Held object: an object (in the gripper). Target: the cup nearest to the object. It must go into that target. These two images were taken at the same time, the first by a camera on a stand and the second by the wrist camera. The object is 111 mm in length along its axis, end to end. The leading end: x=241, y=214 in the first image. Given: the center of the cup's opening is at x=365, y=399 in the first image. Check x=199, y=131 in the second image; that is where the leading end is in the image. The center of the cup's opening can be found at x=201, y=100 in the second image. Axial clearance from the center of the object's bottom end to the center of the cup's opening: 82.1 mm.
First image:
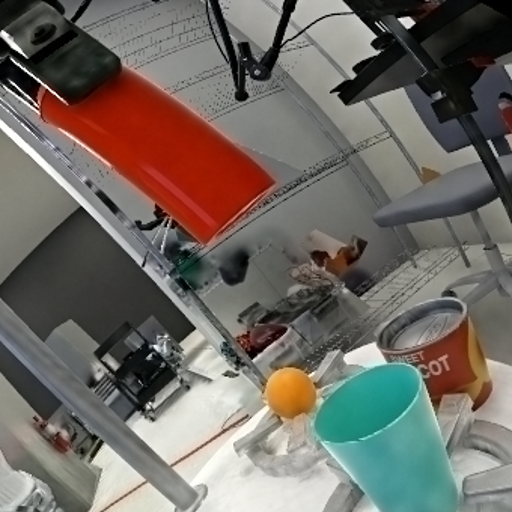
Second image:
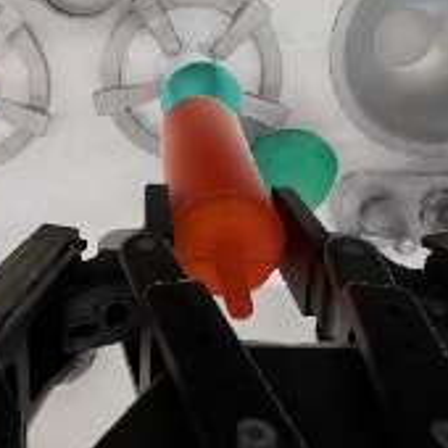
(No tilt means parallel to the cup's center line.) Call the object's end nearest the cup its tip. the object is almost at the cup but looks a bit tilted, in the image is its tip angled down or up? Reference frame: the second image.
its tip is angled up.
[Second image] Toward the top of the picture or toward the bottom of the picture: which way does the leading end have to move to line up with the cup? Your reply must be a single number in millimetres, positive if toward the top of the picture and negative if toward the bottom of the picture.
-5.4
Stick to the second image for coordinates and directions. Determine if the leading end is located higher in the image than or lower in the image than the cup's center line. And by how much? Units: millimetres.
Higher, 5.4 mm
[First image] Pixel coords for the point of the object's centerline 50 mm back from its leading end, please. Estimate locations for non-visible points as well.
x=140, y=130
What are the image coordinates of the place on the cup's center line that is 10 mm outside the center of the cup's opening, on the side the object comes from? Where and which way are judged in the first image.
x=352, y=379
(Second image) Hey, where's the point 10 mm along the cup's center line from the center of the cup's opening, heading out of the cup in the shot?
x=203, y=104
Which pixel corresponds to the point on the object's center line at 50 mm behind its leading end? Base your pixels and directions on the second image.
x=211, y=186
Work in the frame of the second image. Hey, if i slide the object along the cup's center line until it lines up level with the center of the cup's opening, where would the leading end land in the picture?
x=185, y=91
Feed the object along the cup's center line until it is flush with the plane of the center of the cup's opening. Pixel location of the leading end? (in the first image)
x=364, y=385
